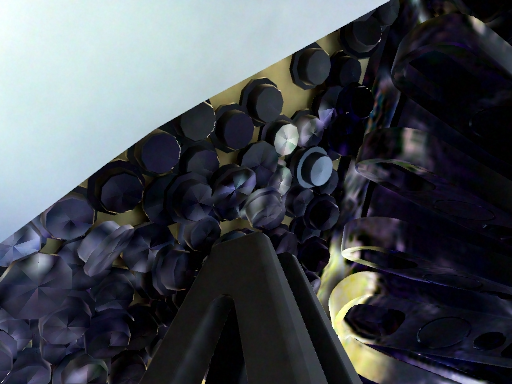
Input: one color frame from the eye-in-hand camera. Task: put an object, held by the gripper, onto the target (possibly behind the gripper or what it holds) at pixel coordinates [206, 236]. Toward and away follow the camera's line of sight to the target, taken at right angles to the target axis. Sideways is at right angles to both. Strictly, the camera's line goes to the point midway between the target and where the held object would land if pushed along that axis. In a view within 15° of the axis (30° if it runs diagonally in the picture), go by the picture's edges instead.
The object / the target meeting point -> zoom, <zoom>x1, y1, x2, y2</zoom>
<zoom>160, 190, 260, 290</zoom>
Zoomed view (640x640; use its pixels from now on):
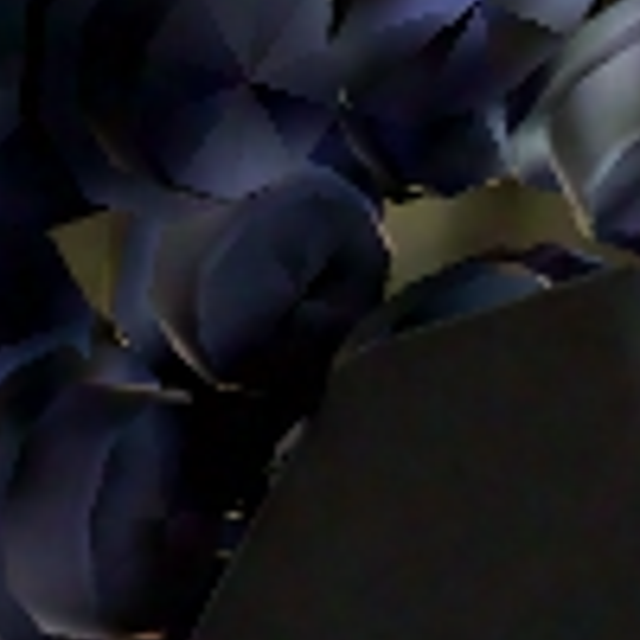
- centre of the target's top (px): (299, 297)
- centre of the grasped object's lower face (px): (444, 407)
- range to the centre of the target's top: 10.0 cm
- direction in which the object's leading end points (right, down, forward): [-0.58, -0.37, 0.73]
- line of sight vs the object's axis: 46°

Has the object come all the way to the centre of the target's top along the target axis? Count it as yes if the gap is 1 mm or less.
no
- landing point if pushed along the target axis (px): (354, 332)

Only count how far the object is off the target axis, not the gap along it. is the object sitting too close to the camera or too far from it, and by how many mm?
too far from the camera, 4 mm

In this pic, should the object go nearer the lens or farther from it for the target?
Nearer

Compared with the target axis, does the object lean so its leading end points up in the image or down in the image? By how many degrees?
up, 2°
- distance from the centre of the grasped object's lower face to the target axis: 4 mm
